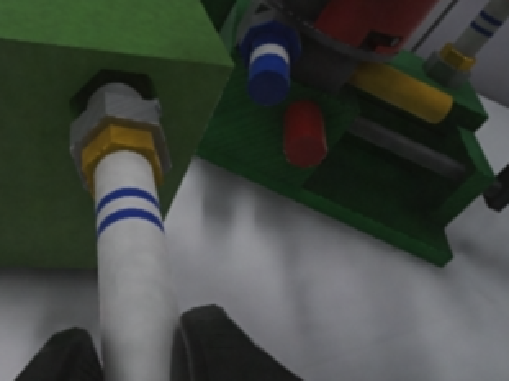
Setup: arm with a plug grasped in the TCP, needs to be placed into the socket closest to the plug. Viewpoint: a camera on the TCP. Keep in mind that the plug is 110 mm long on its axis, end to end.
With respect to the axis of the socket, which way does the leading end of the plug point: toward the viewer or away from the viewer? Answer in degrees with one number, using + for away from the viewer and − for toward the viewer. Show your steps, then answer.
If it were straight, the plug would be seen about 39° from end-on
It's seen about 27° from end-on
Its back end leans 39 - 27 = 12° toward the viewer, so its leading end points away from the viewer
Answer: +12
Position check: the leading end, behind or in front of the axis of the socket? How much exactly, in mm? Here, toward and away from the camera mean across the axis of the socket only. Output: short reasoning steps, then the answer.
Leading end at (115, 105), socket at (114, 105)
Gap along the axis ≈ 8.3 mm
Pushed straight in, it lands at (110, 88)
Its miss has a component of 17.6 px toward the viewer
Scale that way ≈ 2.7 px/mm
Offset = 17.6 / 2.7 = 6.5 mm
Answer: In front, 6.5 mm
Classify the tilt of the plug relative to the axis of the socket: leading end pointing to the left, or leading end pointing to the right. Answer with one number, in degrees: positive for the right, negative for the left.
+4
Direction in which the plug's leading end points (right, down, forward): [-0.02, -0.54, 0.84]
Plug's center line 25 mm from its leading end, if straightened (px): (132, 167)
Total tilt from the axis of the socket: 13 degrees
